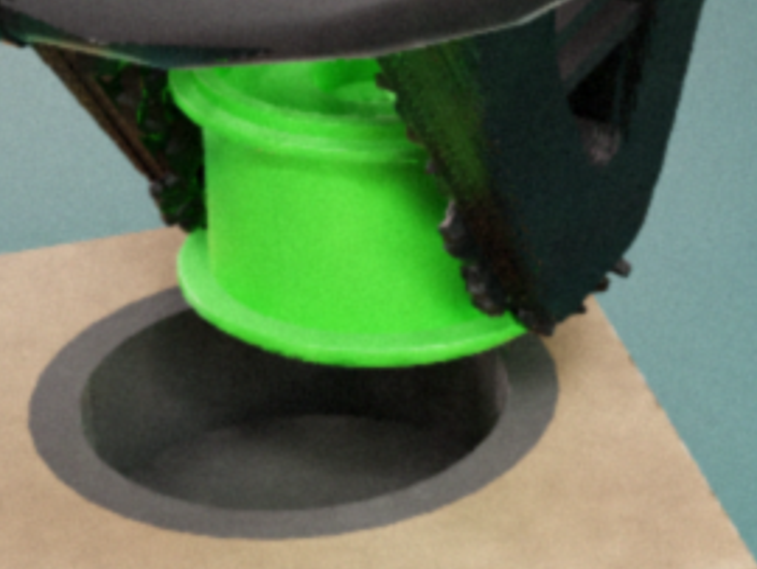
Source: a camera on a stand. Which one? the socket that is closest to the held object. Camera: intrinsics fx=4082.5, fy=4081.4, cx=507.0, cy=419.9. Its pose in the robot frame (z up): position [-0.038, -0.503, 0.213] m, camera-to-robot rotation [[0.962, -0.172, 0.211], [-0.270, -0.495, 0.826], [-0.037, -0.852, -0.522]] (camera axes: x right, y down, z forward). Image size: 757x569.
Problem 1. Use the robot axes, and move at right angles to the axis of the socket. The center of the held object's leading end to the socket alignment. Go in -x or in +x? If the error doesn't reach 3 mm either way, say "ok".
-x
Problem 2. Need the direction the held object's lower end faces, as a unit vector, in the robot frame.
[-0.04, -0.04, -1.00]
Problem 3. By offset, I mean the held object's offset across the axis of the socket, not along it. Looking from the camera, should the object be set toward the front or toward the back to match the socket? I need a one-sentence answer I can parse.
It should be set toward the front.
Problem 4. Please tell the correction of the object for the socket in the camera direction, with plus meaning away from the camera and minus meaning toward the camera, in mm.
-7.3 mm
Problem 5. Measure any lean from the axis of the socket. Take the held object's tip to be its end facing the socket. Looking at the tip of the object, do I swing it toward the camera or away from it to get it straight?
Away
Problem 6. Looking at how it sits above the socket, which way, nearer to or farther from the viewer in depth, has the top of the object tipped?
Away from the viewer
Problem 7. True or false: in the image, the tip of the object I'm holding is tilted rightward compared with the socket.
False
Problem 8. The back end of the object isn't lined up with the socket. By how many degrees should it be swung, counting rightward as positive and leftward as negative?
-1.9°
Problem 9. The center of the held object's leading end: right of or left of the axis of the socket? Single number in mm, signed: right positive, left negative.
8.0
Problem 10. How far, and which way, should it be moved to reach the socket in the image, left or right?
8.0 mm left
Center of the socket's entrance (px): (293, 394)
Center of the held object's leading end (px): (381, 282)
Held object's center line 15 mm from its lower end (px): (377, 121)
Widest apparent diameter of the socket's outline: 430 px
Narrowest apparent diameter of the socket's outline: 220 px
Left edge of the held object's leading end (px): (179, 290)
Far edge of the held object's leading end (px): (373, 195)
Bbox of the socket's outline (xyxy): [78, 288, 507, 511]
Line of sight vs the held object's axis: 63.1 deg
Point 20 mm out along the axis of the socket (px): (278, 184)
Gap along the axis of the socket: 6.1 mm
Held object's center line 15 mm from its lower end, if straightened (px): (372, 125)
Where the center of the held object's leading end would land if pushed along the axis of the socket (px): (385, 344)
